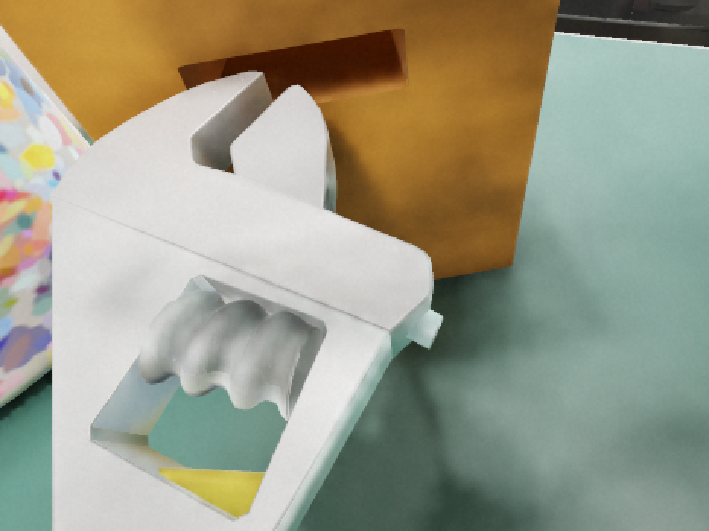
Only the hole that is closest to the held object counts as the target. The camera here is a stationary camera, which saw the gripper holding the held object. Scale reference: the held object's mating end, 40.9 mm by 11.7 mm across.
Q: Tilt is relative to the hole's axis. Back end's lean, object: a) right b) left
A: b
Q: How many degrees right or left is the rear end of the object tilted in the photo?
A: 5° left.
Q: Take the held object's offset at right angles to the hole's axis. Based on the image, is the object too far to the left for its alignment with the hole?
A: Yes
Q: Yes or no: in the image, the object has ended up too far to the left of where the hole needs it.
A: Yes
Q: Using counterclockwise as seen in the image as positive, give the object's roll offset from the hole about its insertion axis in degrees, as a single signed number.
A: -4
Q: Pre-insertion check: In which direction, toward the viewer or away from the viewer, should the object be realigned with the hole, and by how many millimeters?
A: Toward the viewer, 3.2 mm
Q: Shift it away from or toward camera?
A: Toward
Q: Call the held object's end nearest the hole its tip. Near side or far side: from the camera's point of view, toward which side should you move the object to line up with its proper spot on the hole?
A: Near side
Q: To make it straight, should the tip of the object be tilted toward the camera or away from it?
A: The tip should be tilted 12° away from the camera.
